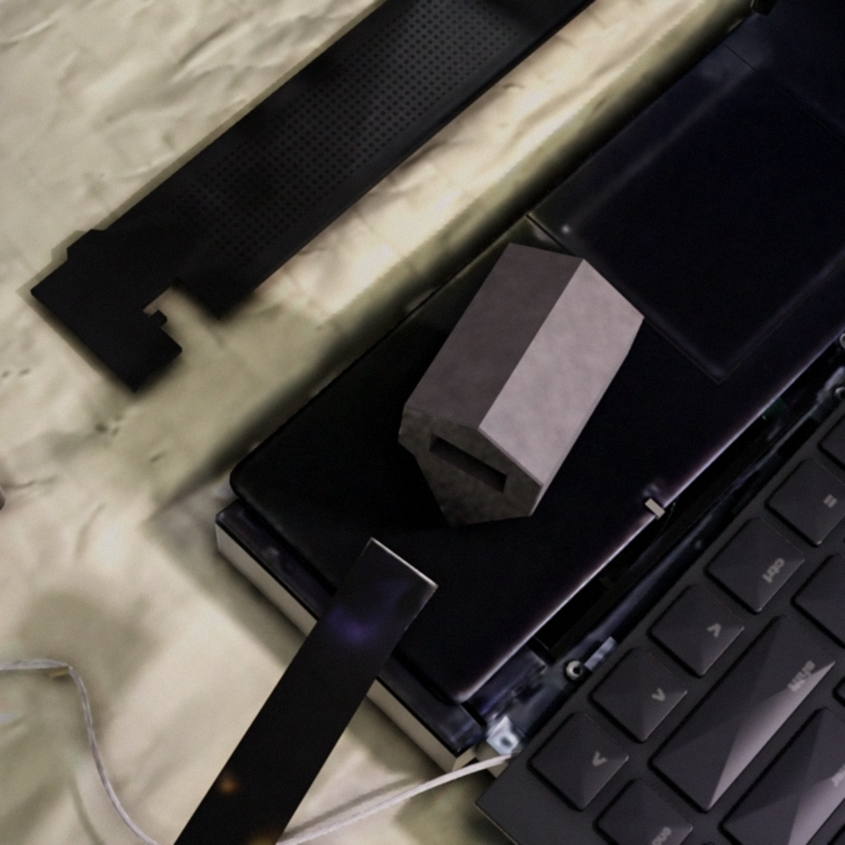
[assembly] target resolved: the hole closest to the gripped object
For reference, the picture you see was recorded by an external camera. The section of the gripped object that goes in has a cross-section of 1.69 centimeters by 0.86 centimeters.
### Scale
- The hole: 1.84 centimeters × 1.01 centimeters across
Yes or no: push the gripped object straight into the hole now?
No. Roll the gripped object 8 deg counterclockwise, as seen from its back end. Then slide it straight in.
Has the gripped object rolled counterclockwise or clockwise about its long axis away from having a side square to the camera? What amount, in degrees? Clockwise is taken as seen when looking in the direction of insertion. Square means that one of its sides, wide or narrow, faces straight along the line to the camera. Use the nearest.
clockwise, 2 deg
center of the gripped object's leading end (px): (403, 564)
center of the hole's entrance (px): (467, 463)
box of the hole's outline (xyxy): [427, 432, 508, 493]
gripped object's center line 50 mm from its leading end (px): (269, 775)
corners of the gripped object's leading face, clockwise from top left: (371, 537), (442, 582), (434, 591), (365, 546)
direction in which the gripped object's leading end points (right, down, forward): [0.51, -0.79, 0.34]
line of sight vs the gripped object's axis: 74 deg
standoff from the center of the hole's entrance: 2.61 cm
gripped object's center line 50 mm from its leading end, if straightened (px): (271, 775)
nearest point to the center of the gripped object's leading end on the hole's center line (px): (404, 565)
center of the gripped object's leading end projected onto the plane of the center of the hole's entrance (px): (466, 462)
